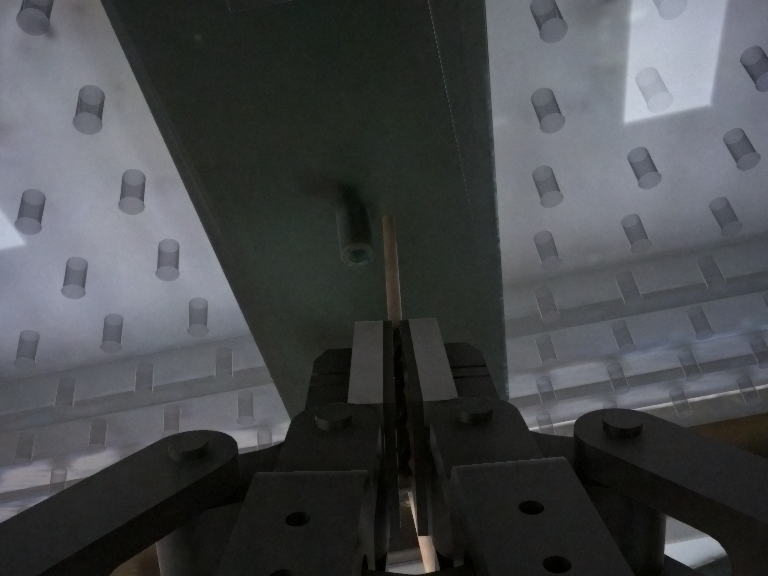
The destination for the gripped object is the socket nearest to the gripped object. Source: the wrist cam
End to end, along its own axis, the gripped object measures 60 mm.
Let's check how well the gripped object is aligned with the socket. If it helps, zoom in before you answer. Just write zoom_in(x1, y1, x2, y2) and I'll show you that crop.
zoom_in(260, 30, 580, 350)
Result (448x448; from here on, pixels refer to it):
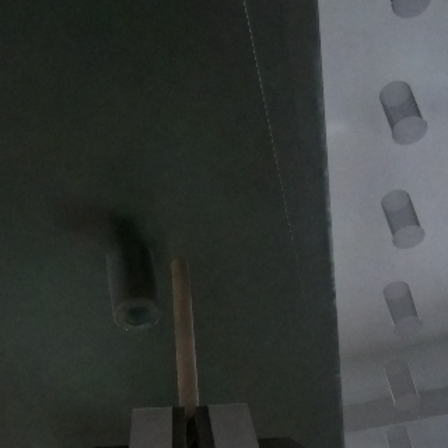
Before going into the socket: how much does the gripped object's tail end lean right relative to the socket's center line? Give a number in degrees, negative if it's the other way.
-4
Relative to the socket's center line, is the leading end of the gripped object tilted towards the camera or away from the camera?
Away
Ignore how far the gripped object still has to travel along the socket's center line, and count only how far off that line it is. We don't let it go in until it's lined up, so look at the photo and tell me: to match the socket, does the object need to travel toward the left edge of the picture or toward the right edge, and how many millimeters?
Toward the left edge, 7.7 mm
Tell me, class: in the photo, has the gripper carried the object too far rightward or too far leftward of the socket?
It has carried it too far rightward.
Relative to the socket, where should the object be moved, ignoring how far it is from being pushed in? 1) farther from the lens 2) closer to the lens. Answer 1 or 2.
1
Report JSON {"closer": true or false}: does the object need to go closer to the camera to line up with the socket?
{"closer": false}
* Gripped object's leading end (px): [179, 263]
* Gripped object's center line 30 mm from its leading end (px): [190, 421]
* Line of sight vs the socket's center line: 48°
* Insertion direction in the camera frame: [-0.12, -0.76, 0.64]
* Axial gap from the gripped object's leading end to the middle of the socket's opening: 9.8 mm
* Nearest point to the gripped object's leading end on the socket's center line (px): [144, 361]
